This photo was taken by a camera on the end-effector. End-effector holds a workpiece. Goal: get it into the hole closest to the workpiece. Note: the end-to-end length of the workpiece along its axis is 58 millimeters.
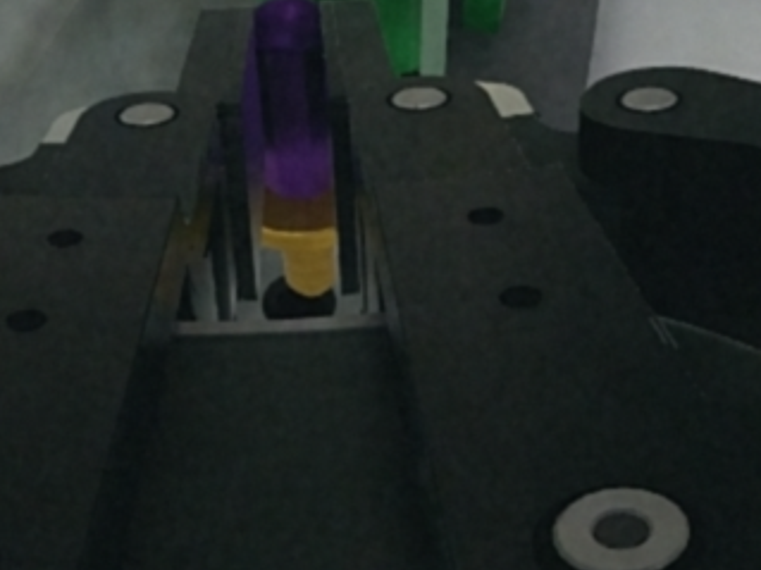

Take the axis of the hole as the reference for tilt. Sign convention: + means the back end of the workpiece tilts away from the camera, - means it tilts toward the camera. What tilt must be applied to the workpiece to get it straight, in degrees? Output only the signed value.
-8

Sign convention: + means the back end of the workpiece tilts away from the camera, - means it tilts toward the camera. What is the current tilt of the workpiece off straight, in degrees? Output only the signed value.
+8

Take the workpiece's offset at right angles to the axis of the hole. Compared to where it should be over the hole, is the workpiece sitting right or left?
right

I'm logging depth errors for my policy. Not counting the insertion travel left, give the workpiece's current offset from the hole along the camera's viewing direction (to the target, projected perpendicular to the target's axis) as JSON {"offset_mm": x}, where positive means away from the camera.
{"offset_mm": -4.7}
